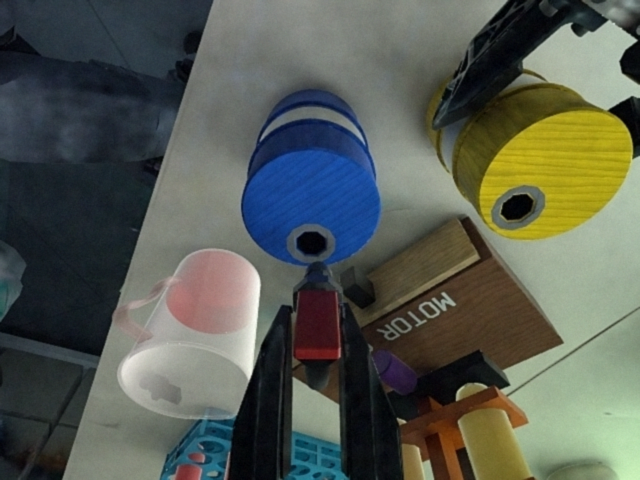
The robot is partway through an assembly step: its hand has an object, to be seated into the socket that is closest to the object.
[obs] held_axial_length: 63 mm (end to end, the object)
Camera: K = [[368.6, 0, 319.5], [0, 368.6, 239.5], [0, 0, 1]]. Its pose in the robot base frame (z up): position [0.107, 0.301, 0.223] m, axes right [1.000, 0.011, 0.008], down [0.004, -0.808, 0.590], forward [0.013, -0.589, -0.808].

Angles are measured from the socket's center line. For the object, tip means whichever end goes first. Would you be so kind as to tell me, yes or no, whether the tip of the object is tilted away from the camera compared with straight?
Yes
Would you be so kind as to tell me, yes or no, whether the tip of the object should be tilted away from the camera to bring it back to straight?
No
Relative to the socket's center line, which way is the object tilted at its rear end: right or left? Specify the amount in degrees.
1° left
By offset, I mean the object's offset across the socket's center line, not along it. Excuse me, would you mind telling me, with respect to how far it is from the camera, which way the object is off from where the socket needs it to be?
Too far from the camera
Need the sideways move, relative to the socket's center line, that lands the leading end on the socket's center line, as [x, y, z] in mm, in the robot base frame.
[-3.3, 5.6, 0.0]
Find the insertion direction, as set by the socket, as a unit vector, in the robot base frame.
[0.00, 0.00, -1.00]
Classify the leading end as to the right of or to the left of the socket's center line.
right
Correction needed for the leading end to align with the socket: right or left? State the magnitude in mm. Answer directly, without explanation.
3.3 mm left
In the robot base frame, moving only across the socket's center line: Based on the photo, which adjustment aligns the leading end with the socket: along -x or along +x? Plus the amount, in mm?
3.3 mm -x
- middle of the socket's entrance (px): [311, 244]
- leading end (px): [318, 270]
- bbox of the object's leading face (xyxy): [306, 260, 330, 280]
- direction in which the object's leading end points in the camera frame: [0.00, -0.45, 0.89]
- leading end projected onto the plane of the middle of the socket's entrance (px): [318, 254]
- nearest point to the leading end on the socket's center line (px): [310, 260]
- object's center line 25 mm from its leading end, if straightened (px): [318, 313]
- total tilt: 10°
